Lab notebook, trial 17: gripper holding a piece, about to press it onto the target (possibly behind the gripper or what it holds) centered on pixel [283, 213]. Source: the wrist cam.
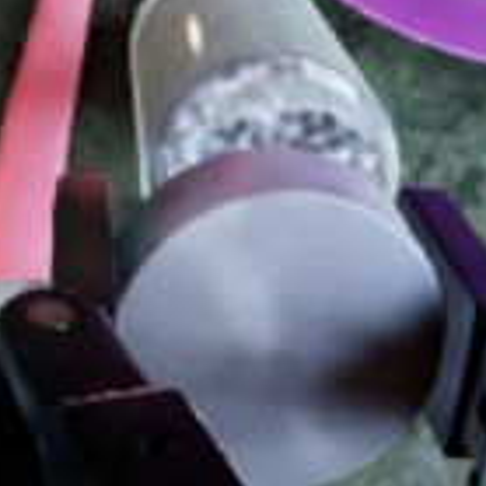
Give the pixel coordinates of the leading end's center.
(260, 298)
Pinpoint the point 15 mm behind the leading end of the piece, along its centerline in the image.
(279, 355)
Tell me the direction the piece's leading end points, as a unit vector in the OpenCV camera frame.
[0.02, -0.41, 0.91]
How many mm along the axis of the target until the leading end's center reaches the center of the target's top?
26.2 mm
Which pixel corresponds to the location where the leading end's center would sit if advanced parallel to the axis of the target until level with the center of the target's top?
(240, 216)
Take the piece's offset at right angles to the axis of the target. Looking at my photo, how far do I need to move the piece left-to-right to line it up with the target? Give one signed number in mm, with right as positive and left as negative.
+6.4 mm
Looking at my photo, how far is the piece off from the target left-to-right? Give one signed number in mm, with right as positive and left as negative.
-6.4 mm
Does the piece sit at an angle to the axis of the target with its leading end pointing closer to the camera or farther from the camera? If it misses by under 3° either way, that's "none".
none
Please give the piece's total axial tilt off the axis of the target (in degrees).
2°
